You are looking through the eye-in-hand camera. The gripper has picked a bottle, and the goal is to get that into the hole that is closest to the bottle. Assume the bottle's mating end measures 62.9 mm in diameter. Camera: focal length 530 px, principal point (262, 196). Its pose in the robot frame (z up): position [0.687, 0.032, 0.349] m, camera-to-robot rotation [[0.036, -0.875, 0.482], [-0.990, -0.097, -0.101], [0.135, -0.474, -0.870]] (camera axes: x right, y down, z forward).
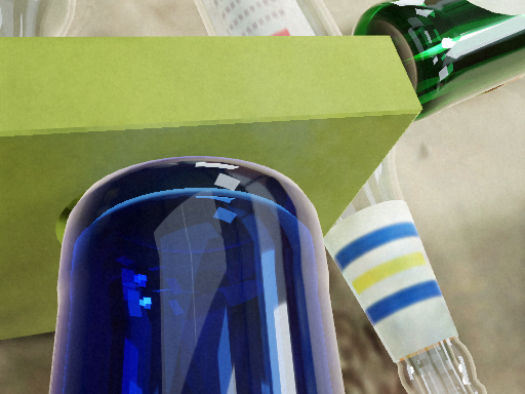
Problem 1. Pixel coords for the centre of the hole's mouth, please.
(177, 221)

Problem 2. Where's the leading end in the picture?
(195, 211)

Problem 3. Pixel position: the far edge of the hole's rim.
(186, 261)

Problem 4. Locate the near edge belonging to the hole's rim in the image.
(164, 162)

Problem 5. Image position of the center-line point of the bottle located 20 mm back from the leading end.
(197, 285)

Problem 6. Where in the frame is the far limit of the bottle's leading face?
(201, 254)

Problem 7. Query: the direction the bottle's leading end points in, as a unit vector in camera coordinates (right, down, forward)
[-0.09, -0.87, 0.48]

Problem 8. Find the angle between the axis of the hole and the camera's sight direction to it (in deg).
65°

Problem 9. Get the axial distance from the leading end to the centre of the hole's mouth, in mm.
5.5 mm

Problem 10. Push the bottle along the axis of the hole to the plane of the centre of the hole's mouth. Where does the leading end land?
(191, 193)

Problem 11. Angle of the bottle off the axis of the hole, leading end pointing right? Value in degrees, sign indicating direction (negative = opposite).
8

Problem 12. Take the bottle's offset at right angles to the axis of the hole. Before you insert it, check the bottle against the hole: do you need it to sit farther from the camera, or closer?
Farther

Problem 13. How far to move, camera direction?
15.3 mm away from the camera.

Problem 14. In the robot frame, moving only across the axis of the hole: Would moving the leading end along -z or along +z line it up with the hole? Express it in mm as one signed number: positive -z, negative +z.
15.7

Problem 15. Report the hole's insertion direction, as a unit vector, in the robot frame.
[0.96, 0.27, 0.00]

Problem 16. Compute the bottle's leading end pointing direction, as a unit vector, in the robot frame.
[0.99, 0.12, -0.02]

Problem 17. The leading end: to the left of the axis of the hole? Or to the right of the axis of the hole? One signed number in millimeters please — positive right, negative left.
5.3

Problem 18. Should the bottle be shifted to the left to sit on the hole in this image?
Yes

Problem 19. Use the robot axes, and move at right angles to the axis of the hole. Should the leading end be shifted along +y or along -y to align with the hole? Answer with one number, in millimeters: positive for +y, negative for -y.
3.8

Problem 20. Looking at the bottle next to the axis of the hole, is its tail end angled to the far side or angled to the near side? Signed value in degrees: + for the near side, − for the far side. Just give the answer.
2

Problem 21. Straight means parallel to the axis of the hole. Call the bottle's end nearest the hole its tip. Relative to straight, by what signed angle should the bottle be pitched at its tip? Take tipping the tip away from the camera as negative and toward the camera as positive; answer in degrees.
+2°
